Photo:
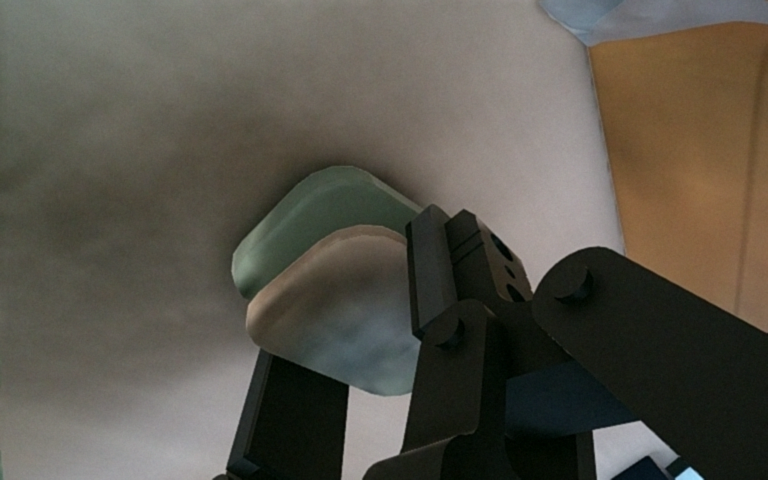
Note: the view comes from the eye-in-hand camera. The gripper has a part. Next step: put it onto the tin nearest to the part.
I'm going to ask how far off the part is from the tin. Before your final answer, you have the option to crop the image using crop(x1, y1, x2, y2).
crop(130, 30, 580, 480)
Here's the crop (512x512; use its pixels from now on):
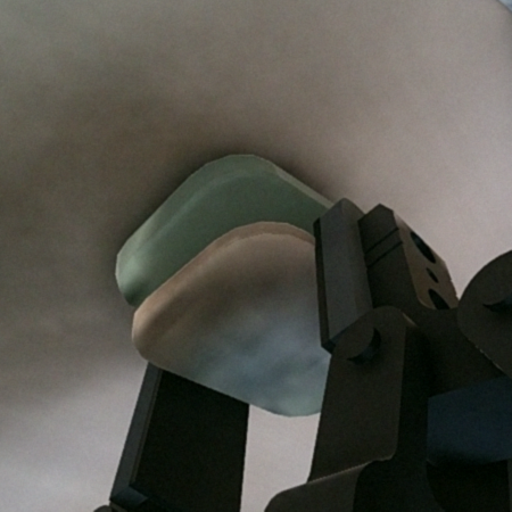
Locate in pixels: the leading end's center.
(284, 324)
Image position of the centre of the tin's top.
(262, 275)
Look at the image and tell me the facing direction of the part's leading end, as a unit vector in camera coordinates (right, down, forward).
[-0.19, -0.67, 0.72]
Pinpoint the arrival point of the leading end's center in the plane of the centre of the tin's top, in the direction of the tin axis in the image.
(262, 277)
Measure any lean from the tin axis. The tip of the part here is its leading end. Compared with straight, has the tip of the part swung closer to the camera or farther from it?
farther
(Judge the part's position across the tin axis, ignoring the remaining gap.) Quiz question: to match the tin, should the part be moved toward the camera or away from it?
Toward it
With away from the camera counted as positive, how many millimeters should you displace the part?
-0.7 mm
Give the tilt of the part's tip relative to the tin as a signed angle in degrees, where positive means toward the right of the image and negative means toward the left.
+9°
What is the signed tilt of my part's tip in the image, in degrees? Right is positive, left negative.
9°
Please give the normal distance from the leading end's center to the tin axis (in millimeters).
0.7 mm
